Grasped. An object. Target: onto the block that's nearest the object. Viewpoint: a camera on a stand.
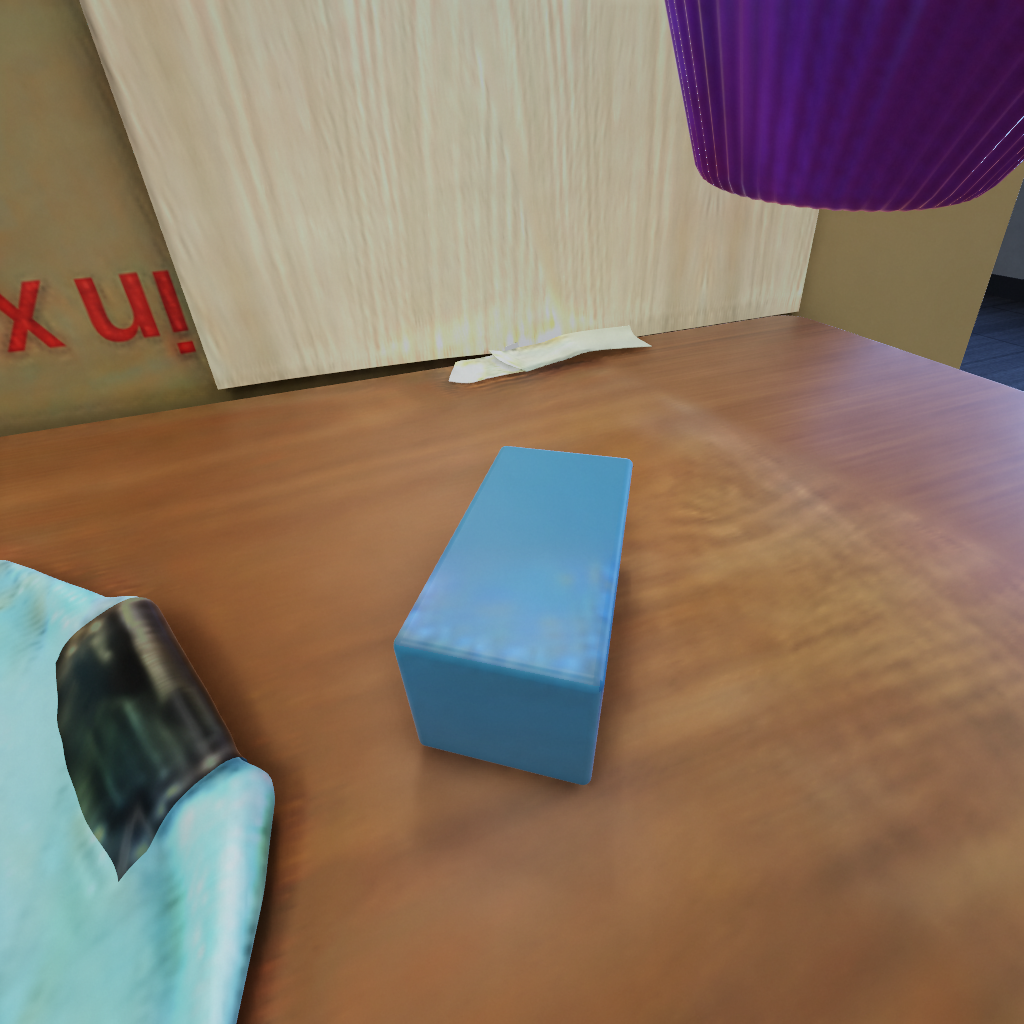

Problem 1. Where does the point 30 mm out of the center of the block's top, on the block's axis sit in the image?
(538, 369)
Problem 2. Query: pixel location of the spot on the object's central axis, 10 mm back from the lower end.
(869, 66)
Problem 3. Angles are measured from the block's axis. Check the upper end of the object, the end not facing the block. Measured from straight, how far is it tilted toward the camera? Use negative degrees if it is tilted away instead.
7°
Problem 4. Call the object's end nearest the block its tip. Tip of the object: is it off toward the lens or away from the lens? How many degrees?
Away from the lens, 7°
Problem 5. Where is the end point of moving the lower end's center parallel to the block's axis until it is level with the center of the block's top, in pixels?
(726, 529)
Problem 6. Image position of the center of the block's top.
(537, 529)
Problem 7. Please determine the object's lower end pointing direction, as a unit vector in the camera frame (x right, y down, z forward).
[0.02, 0.72, 0.70]
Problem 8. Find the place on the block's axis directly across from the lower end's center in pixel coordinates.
(538, 191)
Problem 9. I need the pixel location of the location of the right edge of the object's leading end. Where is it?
(981, 186)
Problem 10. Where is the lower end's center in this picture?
(828, 182)
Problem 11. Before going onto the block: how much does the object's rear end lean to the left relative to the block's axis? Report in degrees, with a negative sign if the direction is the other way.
-2
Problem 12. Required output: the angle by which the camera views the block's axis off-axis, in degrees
51
